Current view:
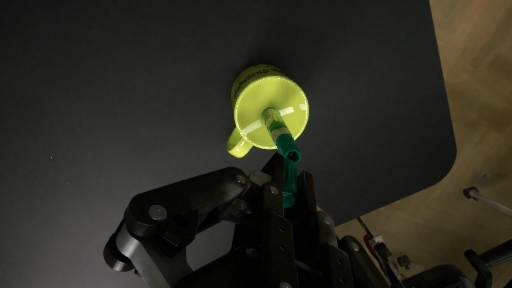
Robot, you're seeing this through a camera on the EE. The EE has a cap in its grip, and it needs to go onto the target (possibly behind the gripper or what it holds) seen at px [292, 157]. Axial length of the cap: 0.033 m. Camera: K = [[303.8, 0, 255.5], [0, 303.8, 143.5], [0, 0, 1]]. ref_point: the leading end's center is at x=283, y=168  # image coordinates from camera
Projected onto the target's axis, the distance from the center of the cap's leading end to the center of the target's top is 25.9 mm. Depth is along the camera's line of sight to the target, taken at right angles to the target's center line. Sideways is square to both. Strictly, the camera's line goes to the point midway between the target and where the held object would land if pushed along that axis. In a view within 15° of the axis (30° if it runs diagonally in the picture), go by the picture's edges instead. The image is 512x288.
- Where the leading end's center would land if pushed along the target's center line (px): x=277, y=153
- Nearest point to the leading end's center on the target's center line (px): x=301, y=172
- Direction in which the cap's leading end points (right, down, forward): [0.08, -0.46, 0.89]
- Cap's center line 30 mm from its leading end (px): x=283, y=196
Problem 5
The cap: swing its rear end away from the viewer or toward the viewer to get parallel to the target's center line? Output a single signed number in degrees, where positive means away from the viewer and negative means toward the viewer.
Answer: -1
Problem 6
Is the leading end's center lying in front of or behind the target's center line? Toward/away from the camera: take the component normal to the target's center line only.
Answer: In front
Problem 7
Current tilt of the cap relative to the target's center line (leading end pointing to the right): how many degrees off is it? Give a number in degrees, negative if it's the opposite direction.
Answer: 12
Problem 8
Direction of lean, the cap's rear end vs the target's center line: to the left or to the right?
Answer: Left
